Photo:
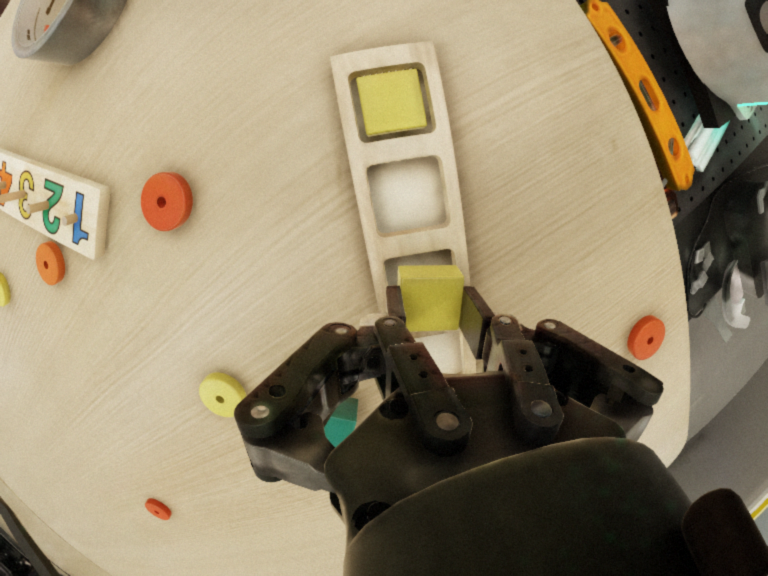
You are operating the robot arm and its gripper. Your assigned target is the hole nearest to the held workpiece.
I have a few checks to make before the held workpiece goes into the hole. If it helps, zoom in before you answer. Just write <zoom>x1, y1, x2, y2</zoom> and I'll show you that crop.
<zoom>370, 210, 500, 340</zoom>
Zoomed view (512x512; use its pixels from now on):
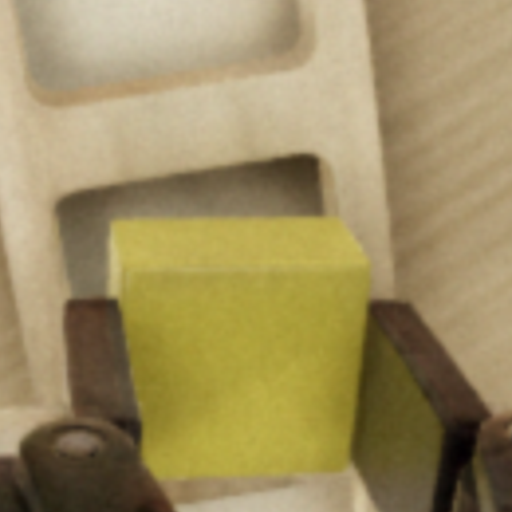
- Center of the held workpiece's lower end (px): (221, 321)
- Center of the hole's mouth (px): (209, 304)
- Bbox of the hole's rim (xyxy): [47, 149, 357, 449]
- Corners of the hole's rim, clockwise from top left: (47, 195), (331, 149), (357, 405), (93, 449)
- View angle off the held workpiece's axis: 27°
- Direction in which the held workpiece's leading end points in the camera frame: [-0.05, -0.41, 0.91]
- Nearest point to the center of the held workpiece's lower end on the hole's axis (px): (213, 317)
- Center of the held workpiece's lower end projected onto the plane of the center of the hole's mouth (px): (217, 309)
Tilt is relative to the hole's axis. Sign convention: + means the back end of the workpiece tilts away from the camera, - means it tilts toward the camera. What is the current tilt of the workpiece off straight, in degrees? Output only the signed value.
+4
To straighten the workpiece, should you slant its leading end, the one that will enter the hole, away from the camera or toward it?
away
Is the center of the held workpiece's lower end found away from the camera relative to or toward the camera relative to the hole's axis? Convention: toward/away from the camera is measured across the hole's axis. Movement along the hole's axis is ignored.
Away
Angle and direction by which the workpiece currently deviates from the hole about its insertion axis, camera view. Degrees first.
10° clockwise
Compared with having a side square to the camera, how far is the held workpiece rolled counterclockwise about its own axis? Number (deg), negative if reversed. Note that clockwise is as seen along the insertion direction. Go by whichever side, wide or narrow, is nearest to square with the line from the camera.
-23
